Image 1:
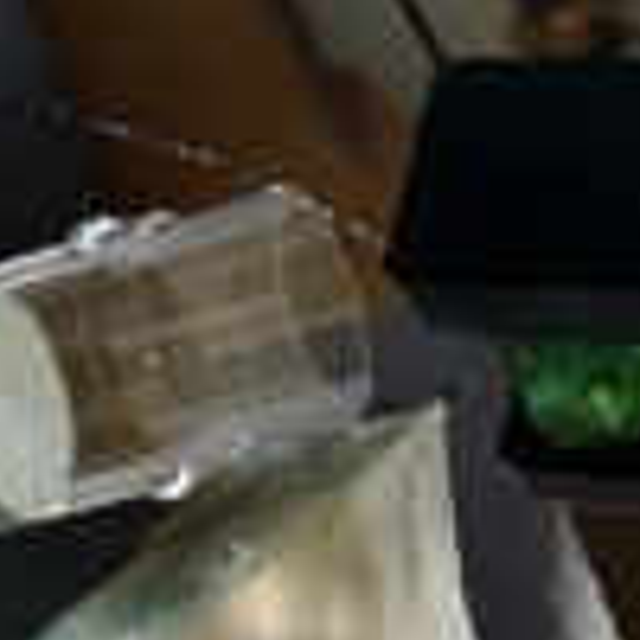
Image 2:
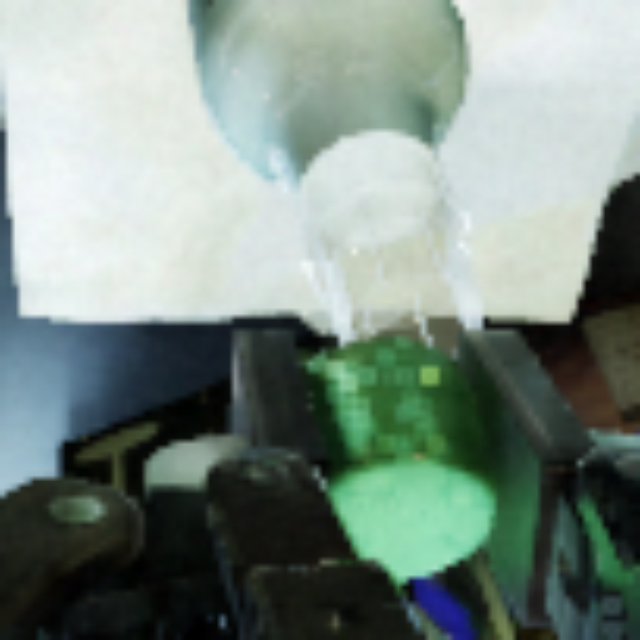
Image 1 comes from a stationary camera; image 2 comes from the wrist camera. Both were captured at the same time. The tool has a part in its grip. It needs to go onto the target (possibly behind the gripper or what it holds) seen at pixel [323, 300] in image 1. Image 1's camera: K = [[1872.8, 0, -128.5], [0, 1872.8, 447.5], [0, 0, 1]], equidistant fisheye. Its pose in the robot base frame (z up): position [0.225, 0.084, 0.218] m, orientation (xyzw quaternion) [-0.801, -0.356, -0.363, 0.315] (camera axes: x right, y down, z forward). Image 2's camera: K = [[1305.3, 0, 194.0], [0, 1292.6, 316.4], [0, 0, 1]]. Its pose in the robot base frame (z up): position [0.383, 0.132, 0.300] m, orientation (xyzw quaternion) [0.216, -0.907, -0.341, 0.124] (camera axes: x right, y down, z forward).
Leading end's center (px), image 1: (524, 305)
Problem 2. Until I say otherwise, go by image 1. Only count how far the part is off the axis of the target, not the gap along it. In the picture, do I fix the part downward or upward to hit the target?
Fix it upward in the picture.
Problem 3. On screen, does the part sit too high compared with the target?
No
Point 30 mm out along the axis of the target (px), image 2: (462, 491)
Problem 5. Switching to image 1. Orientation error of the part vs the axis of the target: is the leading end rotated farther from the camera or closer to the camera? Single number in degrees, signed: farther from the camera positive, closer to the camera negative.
0
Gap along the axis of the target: 15.1 mm
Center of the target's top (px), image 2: (412, 326)
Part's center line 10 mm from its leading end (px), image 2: (385, 462)
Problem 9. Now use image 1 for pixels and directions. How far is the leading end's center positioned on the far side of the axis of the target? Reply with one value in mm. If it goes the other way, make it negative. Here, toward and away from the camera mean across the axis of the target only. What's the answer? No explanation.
+6.7
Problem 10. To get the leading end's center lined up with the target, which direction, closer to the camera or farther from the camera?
Closer
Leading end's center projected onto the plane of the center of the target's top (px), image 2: (352, 327)
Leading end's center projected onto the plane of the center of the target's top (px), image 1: (363, 352)
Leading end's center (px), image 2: (372, 406)
